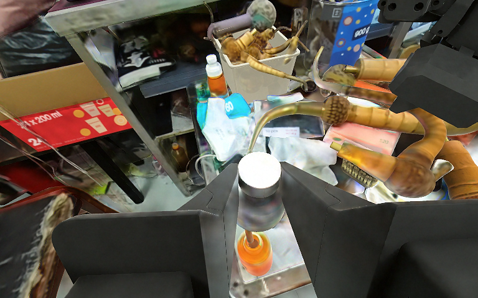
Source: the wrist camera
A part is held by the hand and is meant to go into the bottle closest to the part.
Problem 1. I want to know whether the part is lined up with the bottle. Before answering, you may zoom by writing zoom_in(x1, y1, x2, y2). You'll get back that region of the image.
zoom_in(200, 198, 300, 298)
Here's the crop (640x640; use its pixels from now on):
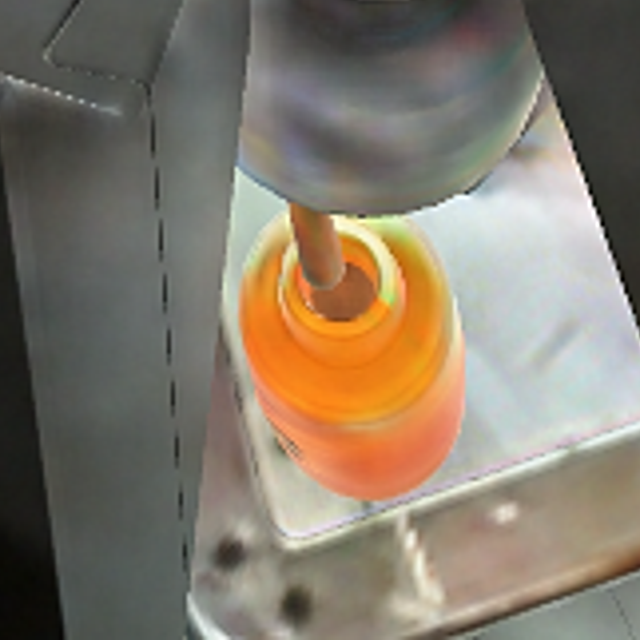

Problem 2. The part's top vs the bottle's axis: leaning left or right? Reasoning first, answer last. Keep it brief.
Leading end at (322, 268)
50 mm back along its center line: (332, 154)
If it were straight, that would be at (292, 159)
The difference has a component of 39.5 px right
At about 7.9 px/mm, that's 39.5 / 7.9 = 5.0 mm
Its top leans asin(5.0 / 50) = 6° that way, so its leading end points left
Final answer: Right

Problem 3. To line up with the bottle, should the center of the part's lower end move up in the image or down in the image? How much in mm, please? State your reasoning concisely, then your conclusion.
Leading end at (322, 268), bottle at (337, 274)
Gap along the axis ≈ 30.7 mm
Pushed straight in, it lands at (335, 316)
Its miss has a component of 41.4 px down in the image
Scale that way ≈ 6.11 px/mm
Offset = 41.4 / 6.11 = 6.8 mm
Final answer: 6.8 mm up
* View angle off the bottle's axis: 15°
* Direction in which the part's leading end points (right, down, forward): [0.02, 0.63, 0.77]
